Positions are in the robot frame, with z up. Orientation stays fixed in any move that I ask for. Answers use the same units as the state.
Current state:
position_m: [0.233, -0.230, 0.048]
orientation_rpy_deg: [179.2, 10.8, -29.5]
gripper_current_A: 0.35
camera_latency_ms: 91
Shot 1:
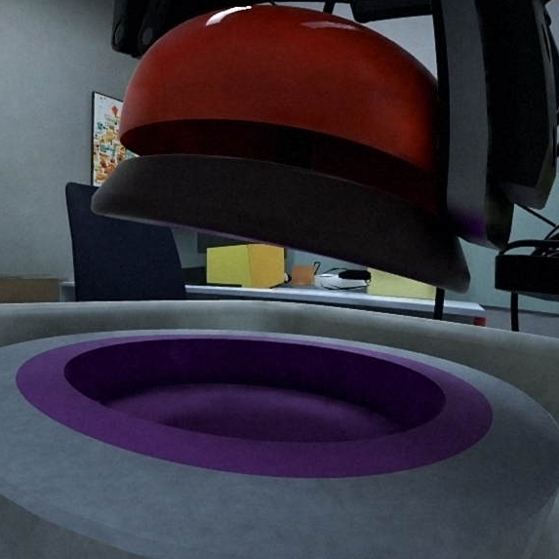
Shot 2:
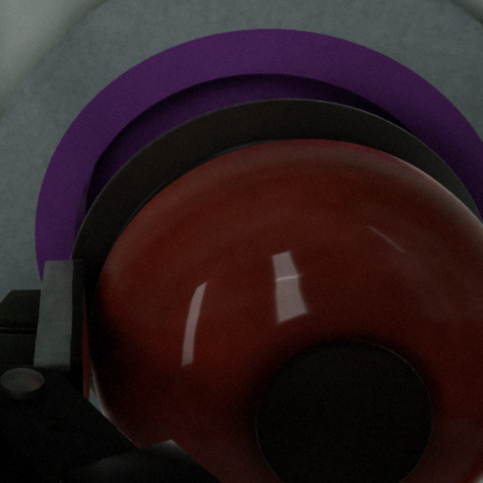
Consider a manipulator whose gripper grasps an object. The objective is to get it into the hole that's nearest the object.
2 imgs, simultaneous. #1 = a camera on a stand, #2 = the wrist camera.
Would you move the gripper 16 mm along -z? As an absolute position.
[0.233, -0.230, 0.032]
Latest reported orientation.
[179.2, 10.8, -29.5]
